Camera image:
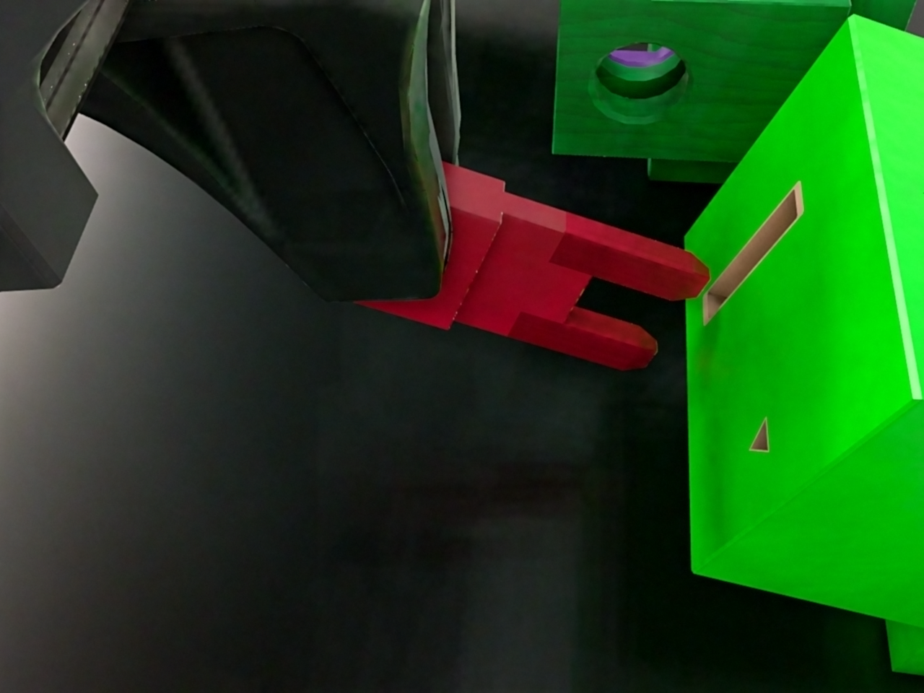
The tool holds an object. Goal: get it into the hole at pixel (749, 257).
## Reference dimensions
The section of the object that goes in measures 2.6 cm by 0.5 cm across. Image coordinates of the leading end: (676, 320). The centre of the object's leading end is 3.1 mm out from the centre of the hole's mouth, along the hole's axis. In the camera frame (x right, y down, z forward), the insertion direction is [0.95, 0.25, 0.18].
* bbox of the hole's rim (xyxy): [707, 188, 797, 320]
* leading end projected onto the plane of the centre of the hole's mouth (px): (693, 325)
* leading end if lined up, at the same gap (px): (731, 252)
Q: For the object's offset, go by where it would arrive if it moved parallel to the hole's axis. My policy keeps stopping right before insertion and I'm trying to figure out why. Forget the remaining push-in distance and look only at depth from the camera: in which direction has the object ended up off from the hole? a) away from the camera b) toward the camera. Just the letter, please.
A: a
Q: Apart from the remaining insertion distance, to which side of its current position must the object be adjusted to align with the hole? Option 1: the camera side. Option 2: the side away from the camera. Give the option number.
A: 1
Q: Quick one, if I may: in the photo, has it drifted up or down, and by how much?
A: Down, 12.9 mm
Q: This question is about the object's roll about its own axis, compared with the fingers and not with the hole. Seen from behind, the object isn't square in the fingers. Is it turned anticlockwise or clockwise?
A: anticlockwise
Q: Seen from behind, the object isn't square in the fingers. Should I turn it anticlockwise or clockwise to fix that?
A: clockwise
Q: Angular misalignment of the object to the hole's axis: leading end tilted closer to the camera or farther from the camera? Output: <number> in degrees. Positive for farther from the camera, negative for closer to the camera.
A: 0
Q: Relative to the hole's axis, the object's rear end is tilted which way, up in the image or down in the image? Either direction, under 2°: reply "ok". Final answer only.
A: ok
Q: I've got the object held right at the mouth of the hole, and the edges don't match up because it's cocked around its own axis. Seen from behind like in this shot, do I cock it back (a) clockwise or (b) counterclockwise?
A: a
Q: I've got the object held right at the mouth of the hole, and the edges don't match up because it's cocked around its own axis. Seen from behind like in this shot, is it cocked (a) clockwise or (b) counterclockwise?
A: b
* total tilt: 1°
